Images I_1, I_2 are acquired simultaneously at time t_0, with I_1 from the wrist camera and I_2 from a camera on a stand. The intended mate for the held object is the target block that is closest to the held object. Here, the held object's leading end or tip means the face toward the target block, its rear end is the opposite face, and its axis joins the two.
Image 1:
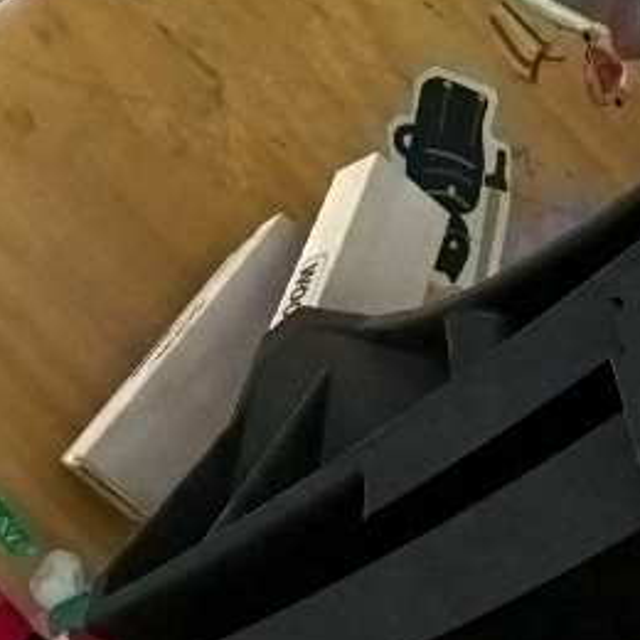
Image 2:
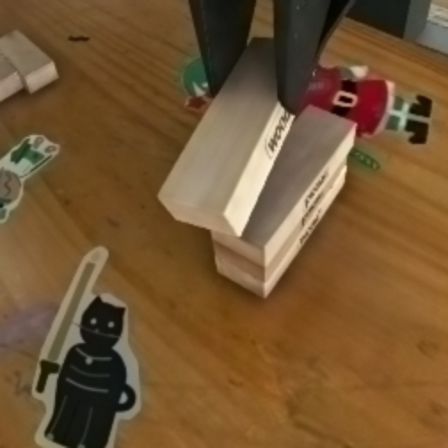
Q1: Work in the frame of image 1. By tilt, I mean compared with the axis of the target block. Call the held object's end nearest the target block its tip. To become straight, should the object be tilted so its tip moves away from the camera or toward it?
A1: It should be tilted so its tip moves away from the camera.
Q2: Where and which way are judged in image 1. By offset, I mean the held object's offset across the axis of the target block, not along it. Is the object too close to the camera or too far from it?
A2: Too far
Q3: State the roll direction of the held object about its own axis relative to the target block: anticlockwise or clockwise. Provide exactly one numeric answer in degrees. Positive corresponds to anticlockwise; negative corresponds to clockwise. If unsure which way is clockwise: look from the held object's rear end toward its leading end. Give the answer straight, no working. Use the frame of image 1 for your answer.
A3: 10
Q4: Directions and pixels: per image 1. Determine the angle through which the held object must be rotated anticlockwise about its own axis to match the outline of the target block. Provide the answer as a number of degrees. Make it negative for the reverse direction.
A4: -10
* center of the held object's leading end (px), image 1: (321, 335)
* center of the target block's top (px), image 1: (226, 363)
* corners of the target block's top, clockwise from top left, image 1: (281, 208), (358, 276), (167, 529), (77, 457)
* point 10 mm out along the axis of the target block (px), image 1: (240, 359)
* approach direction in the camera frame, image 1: [-0.37, 0.36, 0.86]
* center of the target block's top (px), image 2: (290, 165)
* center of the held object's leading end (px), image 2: (252, 137)
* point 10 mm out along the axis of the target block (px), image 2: (291, 147)
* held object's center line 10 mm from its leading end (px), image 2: (243, 118)
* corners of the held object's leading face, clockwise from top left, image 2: (261, 63), (317, 67), (240, 238), (175, 220)
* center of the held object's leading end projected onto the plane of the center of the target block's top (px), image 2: (253, 176)
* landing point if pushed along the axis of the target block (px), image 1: (287, 346)
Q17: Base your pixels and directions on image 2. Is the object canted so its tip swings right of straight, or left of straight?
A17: Right
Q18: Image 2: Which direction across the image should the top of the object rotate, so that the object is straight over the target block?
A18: Right
